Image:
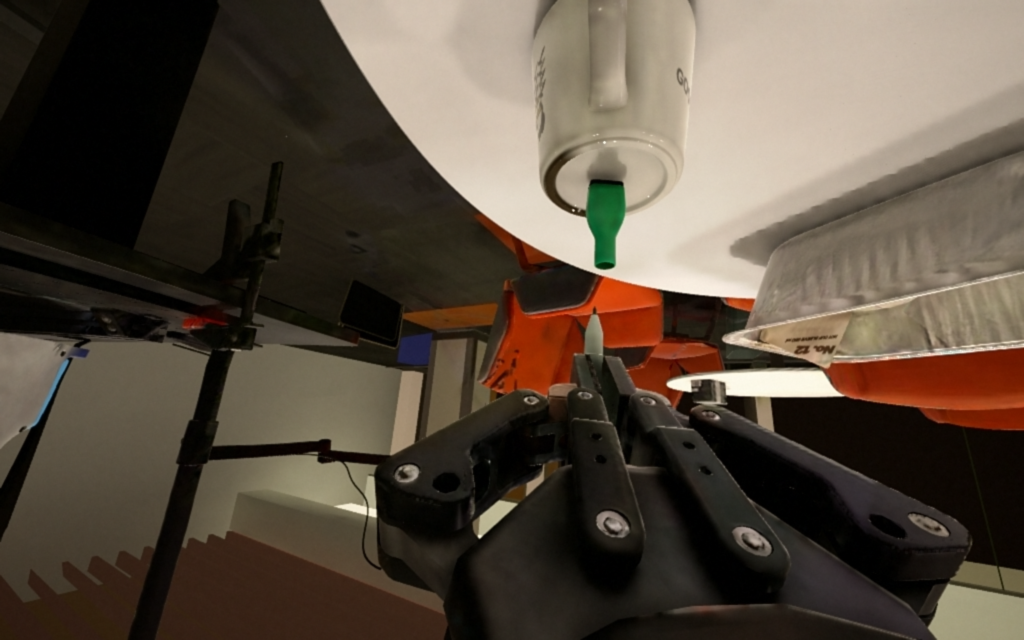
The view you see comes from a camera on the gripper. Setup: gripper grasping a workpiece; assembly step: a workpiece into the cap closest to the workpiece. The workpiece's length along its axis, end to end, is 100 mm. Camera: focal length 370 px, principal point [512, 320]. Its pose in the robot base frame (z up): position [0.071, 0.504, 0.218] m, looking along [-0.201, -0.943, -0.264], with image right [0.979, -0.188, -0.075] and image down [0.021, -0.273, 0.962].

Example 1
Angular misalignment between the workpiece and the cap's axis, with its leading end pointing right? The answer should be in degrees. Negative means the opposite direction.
+1
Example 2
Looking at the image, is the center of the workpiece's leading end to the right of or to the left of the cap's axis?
left
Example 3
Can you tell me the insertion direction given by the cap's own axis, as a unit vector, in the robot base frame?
[0.00, 0.00, -1.00]
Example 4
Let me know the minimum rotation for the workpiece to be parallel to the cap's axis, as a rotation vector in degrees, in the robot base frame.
[0, 1, 0]
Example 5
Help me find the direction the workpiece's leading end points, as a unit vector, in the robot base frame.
[0.01, 0.00, -1.00]
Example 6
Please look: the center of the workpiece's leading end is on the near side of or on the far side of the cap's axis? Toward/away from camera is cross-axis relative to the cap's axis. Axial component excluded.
near side
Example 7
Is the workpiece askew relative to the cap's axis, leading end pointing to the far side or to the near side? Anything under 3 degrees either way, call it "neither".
neither
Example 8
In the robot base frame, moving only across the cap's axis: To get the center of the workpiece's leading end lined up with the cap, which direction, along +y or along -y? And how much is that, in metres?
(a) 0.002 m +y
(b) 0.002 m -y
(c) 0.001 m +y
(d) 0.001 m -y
b
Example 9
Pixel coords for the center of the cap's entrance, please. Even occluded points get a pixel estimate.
[605, 265]
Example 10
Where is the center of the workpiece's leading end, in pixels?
[594, 305]
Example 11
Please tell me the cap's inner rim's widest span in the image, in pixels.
19
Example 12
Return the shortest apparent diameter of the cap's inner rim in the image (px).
8
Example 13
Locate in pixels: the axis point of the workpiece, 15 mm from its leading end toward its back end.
[593, 335]
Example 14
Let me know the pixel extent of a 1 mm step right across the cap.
2.0
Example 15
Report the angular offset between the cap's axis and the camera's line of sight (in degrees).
66
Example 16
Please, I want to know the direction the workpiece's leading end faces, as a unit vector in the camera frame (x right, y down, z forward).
[0.09, -0.96, 0.26]
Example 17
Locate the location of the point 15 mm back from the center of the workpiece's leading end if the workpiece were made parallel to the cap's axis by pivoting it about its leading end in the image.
[594, 335]
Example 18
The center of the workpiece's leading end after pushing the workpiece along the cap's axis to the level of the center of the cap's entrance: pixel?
[595, 264]
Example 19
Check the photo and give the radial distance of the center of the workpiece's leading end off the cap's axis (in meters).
0.005
